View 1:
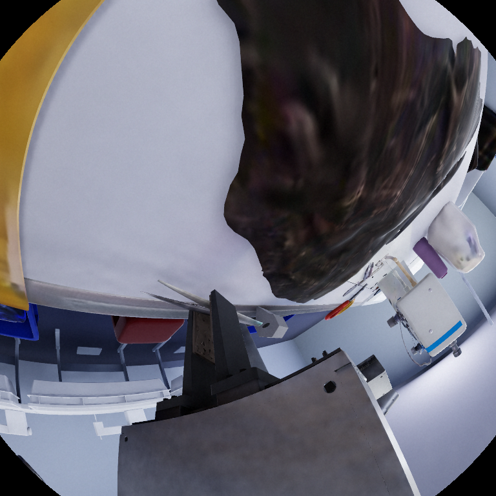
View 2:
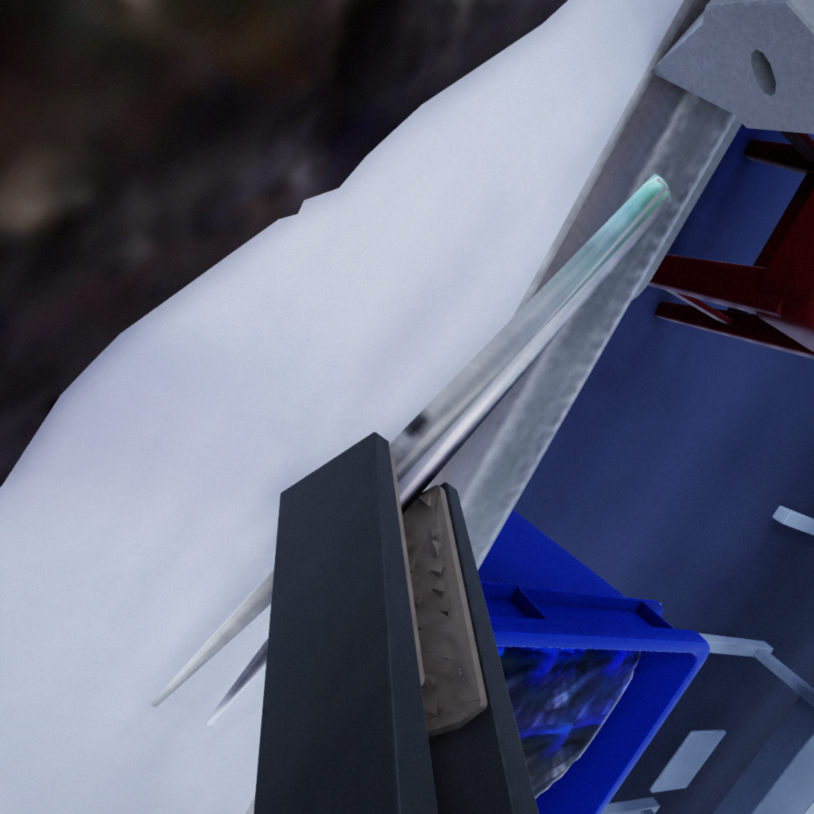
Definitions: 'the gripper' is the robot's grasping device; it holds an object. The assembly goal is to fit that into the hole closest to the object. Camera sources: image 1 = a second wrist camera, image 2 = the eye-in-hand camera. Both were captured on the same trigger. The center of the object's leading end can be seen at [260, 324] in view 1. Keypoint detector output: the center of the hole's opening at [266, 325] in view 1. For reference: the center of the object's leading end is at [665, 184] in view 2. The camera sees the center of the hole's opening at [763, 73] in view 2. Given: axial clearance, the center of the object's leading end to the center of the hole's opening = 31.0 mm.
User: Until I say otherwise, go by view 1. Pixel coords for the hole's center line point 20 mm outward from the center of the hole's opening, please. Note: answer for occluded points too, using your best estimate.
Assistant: [260, 324]

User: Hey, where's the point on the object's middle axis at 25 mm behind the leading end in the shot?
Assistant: [249, 321]

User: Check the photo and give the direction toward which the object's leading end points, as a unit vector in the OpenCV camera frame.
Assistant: [0.48, 0.43, 0.77]

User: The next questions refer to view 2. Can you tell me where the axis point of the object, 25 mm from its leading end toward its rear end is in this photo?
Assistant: [574, 284]

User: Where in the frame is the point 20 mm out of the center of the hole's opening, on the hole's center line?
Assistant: [695, 151]

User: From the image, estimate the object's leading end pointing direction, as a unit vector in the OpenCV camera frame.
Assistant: [0.66, -0.74, -0.11]

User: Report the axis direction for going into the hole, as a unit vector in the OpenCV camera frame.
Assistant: [0.66, -0.75, -0.03]

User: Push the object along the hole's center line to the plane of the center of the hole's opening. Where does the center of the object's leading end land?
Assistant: [775, 59]

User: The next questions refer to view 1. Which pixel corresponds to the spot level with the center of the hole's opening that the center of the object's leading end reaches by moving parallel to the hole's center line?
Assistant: [269, 326]

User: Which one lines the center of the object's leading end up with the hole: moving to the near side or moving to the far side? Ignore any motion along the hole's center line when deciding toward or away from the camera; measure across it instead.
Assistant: Far side

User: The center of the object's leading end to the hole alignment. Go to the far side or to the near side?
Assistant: Far side

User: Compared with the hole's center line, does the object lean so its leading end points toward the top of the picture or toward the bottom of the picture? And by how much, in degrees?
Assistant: 2° down

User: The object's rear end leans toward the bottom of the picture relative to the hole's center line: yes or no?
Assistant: No

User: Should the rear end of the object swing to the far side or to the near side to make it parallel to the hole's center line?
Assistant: Near side

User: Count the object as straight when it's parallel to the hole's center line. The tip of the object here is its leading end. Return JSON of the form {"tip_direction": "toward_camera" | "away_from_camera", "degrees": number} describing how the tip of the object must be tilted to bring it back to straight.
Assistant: {"tip_direction": "away_from_camera", "degrees": 4}
